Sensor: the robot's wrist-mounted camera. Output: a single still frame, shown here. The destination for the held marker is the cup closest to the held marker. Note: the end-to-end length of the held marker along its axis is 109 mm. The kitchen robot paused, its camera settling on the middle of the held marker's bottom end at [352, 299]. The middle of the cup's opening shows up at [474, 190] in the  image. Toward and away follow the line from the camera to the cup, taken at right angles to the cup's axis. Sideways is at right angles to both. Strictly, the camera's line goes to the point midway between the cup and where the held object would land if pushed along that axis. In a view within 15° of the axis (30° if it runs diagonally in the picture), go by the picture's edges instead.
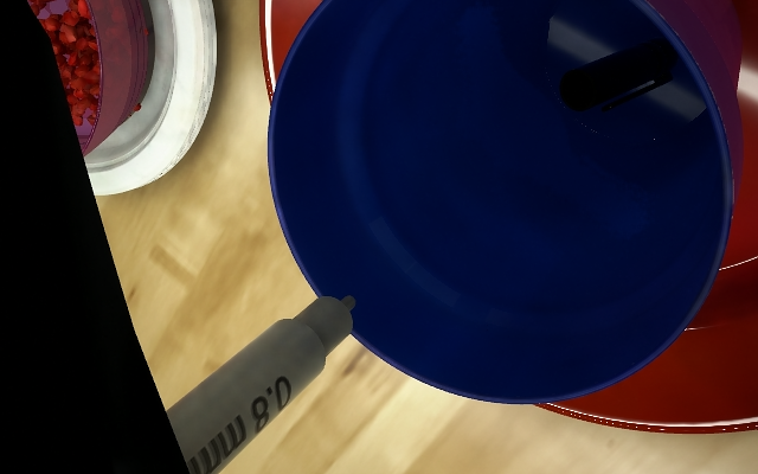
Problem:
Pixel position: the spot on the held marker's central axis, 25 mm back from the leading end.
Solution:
[282, 362]

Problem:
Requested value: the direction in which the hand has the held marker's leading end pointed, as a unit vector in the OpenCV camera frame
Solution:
[0.43, -0.35, 0.83]

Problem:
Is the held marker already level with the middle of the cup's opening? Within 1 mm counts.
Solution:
no

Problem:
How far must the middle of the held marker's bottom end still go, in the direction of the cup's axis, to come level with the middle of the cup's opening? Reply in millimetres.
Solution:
13 mm

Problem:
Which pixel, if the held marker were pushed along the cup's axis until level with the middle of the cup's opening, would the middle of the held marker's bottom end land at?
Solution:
[382, 273]

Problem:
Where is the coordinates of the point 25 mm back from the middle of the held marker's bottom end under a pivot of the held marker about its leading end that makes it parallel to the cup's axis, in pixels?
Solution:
[281, 361]

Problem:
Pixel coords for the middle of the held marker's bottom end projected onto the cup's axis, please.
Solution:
[447, 213]

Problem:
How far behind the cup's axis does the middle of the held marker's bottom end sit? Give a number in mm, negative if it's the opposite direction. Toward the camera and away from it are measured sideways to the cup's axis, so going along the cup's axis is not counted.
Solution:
28

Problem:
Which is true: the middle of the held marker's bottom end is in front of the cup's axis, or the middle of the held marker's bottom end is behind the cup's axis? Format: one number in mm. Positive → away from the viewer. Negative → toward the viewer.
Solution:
28

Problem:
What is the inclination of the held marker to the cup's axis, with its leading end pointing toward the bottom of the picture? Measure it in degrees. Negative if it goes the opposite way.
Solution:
-0.5

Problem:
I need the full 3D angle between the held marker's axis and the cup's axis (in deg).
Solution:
0.5°
